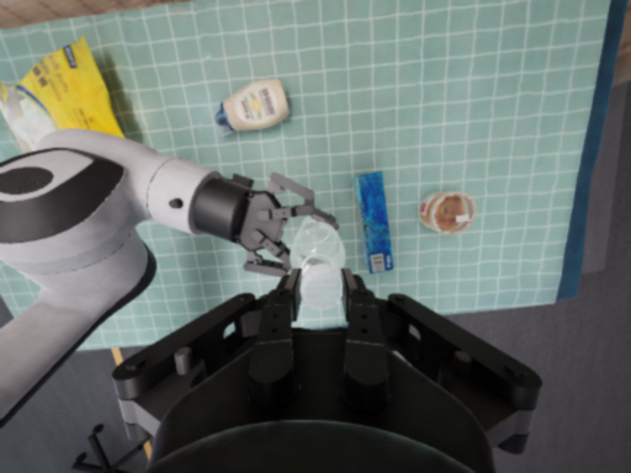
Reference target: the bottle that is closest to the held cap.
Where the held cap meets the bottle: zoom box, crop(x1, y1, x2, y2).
crop(260, 240, 390, 370)
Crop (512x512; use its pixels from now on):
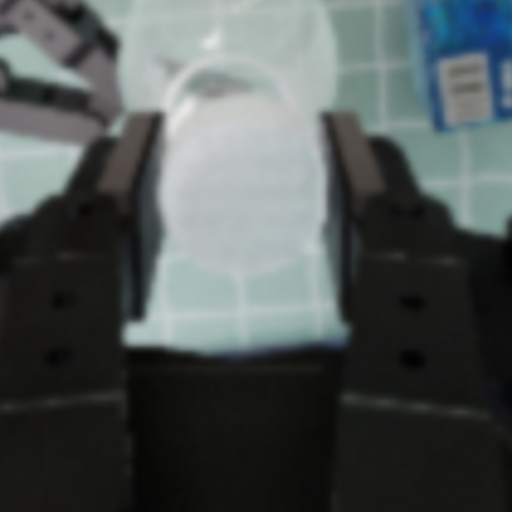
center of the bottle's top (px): (229, 141)
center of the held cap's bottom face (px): (242, 168)
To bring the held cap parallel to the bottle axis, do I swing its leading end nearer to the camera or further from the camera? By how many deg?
0°
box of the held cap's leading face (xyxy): [163, 92, 322, 240]
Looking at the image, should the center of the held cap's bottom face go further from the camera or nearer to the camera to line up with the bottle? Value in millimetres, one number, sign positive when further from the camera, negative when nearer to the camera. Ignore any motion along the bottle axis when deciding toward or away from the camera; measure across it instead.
2.0
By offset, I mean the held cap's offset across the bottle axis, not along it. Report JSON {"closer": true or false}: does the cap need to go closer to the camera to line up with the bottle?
{"closer": false}
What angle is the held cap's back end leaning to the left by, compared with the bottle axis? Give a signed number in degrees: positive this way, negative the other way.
1
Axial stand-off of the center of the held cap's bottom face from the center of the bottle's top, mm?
Hard to tell from this far: probably 15 to 33 mm. A closer look would settle it.
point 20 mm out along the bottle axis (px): (229, 185)
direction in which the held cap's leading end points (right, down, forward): [0.03, -0.22, 0.98]
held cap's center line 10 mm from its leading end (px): (242, 192)
